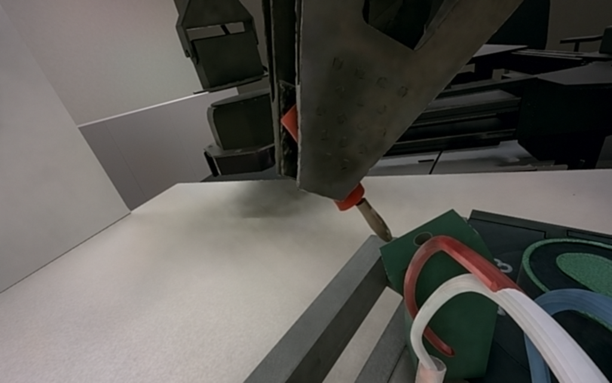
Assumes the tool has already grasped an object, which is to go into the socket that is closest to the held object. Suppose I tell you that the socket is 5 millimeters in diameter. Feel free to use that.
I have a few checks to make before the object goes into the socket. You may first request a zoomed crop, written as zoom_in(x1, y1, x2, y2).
zoom_in(300, 180, 440, 320)
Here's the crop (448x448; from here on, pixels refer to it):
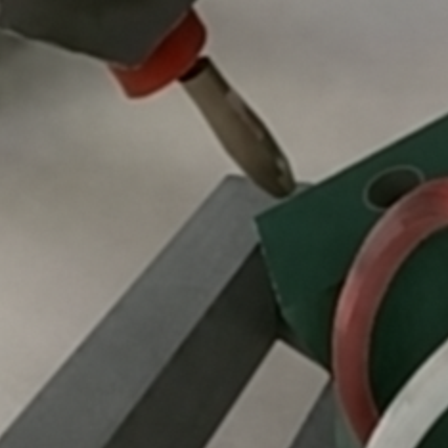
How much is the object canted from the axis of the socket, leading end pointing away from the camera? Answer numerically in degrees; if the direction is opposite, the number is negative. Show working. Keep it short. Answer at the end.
Leading end at x=284, y=190
10 mm back along its center line: x=224, y=107
If it were straight, that would be at x=223, y=107
The difference has a component of 0.2 px towards the camera
At about 5.65 px/mm, that's 0.2 / 5.65 = 0.0 mm
Its rear end leans asin(0.0 / 10) = 0° that way
So: 0
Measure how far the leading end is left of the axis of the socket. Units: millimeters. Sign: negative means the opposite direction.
+7.9
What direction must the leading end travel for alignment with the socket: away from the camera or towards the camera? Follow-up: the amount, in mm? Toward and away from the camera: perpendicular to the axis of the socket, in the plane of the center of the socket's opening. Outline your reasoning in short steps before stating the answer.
Leading end at x=284, y=190, socket at x=393, y=188
Gap along the axis ≈ 7.3 mm
Pushed straight in, it lands at x=325, y=246
Its miss has a component of 16.3 px towards the camera
Scale that way ≈ 7.37 px/mm
Offset = 16.3 / 7.37 = 2.2 mm
So: away, 2.2 mm
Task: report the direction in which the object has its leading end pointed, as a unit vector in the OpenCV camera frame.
[0.59, 0.76, 0.27]
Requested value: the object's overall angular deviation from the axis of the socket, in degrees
1 degree
